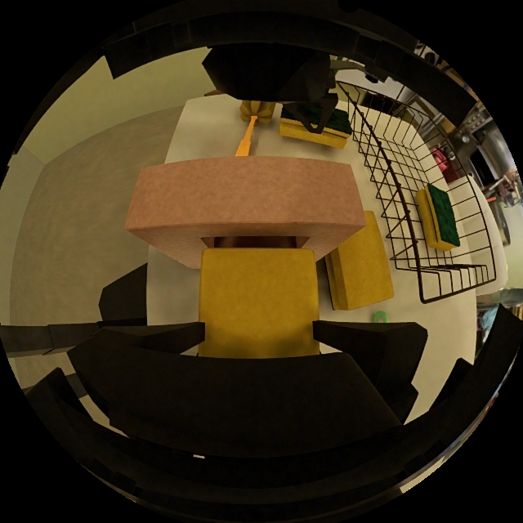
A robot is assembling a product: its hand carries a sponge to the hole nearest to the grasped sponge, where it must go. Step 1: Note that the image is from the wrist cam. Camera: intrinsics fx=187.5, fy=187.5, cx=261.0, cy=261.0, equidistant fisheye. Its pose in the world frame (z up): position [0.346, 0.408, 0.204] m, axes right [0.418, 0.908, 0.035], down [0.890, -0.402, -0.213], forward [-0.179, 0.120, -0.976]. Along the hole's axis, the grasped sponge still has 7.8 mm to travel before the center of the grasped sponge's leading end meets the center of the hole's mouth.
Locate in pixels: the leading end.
[257, 257]
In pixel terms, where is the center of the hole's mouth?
[255, 246]
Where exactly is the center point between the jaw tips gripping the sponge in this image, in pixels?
[258, 329]
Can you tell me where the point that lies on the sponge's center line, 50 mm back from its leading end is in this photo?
[258, 336]
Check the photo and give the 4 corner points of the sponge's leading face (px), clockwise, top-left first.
[202, 246], [313, 246], [298, 265], [216, 265]
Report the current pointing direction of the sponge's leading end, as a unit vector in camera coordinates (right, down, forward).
[-0.01, -0.96, 0.29]
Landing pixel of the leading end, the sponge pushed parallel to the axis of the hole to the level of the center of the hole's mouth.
[257, 245]
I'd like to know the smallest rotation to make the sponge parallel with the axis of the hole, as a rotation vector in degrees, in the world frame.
[2, 4, 1]
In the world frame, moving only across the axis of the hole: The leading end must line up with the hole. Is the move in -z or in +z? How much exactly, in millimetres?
Hard to tell from this view: probably between 7.0 mm -z and 3.0 mm +z. A closer look or another angle would help.
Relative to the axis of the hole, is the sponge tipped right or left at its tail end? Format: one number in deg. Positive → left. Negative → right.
0.5
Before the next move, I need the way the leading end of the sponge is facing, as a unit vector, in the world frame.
[-0.91, 0.41, -0.08]
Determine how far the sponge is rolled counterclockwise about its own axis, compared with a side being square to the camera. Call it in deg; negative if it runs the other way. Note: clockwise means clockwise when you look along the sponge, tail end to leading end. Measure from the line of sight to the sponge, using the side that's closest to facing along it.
-0.7
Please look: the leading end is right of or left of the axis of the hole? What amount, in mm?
right, 1.7 mm
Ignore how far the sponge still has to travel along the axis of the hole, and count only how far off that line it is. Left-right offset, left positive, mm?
-1.7 mm
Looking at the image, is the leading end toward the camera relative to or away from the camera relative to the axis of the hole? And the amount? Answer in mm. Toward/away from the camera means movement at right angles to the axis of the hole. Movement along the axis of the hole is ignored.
Can't tell exactly from this view: somewhere between 7.0 mm toward and 3.0 mm away. I'd look again from closer, or from another side.
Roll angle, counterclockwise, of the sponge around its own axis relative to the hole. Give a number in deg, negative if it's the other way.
0.3
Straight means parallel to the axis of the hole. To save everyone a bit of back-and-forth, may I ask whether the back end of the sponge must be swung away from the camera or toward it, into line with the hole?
Away
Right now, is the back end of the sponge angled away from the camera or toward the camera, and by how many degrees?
Toward the camera, 4.4 degrees
